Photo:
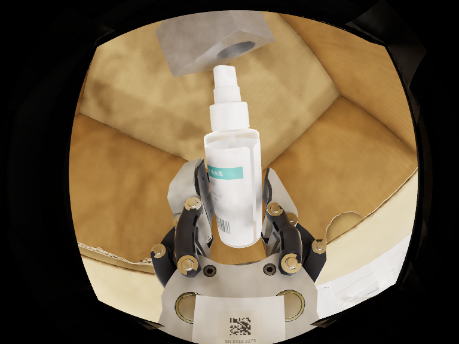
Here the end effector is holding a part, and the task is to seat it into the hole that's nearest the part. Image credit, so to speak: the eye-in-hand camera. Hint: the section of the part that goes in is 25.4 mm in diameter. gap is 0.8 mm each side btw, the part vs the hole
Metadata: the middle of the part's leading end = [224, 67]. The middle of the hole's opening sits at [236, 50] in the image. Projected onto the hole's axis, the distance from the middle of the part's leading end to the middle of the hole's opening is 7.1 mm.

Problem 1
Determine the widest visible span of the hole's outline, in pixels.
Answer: 41 px
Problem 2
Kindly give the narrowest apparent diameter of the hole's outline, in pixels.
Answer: 11 px
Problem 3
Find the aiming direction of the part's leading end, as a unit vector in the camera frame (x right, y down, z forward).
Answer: [-0.10, -0.93, -0.34]
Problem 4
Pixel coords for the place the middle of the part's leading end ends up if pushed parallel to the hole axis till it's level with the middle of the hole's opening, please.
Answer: [220, 58]
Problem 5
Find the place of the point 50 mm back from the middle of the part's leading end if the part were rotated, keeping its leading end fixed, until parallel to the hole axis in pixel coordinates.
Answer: [248, 131]
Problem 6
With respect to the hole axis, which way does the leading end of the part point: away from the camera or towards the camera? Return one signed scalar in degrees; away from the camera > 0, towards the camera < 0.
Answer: 7
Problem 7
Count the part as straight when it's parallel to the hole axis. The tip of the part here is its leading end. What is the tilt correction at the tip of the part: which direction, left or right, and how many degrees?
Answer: Left, 15°
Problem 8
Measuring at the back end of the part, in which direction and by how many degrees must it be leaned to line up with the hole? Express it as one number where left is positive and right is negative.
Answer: -15°
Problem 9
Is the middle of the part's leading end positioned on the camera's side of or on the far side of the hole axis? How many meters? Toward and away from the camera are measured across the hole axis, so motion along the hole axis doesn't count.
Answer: Hard to tell from this view: somewhere between 0.000 m and 0.011 m to the far side. A closer look or another angle would help.
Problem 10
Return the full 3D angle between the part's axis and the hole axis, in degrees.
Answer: 16°
